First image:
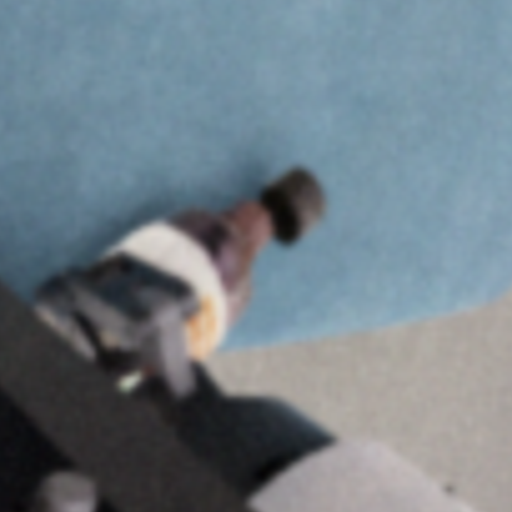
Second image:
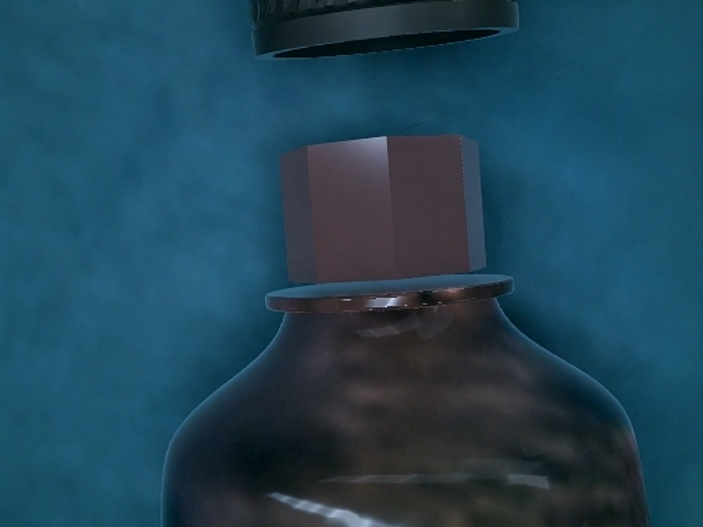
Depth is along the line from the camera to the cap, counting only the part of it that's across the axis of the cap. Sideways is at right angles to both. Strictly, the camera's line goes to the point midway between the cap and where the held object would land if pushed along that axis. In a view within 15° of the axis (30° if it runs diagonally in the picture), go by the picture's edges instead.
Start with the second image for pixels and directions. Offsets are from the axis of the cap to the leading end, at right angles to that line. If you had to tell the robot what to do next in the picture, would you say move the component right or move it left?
I'd say move it right.
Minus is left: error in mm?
-2.1 mm
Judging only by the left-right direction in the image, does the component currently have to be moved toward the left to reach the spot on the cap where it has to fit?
No
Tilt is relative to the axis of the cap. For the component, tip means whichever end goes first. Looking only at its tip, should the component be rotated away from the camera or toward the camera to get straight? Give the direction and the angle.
Toward the camera, 9°
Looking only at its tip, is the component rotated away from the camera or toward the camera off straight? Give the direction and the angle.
Away from the camera, 9°
